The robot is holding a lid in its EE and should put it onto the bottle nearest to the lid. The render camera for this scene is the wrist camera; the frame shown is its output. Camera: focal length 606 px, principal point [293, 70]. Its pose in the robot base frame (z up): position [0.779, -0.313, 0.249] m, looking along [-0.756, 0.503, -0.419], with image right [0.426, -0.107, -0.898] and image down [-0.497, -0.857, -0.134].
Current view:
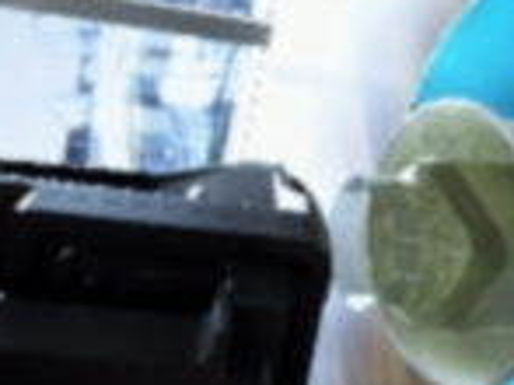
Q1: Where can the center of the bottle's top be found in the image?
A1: [358, 241]
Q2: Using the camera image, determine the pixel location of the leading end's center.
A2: [287, 247]
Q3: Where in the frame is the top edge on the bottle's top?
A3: [357, 174]
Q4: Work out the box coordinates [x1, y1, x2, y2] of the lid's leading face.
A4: [251, 173, 332, 324]
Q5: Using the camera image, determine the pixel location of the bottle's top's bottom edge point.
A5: [359, 312]
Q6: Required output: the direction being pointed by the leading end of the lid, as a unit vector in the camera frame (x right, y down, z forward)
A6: [0.83, 0.01, 0.56]
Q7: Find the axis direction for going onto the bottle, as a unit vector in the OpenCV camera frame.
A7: [0.90, 0.13, 0.42]
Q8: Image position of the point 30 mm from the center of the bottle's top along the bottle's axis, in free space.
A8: [264, 239]
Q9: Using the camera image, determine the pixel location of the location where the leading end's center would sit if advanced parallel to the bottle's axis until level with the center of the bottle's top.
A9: [333, 247]
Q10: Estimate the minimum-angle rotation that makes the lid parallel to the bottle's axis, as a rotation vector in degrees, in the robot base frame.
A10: [-11, -4, 0]
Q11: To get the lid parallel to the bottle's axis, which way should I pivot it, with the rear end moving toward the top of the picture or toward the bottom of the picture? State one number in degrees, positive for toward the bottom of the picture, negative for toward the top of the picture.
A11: -9.1
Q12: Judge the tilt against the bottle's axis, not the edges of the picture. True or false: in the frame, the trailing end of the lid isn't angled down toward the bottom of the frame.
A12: False
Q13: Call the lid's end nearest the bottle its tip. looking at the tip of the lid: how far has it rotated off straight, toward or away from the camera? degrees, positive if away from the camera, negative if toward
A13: +7.1°
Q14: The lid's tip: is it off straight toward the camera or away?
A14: Away, by 7.1°.
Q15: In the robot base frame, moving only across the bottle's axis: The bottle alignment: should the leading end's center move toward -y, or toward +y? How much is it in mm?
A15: -y, 2 mm
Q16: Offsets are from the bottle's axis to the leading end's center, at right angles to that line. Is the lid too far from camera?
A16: Yes
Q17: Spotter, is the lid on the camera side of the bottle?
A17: No
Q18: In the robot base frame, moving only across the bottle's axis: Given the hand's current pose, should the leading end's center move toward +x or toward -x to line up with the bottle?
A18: +x
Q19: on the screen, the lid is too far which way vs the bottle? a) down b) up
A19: a
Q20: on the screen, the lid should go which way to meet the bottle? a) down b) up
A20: b
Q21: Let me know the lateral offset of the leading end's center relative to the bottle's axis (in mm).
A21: 15 mm
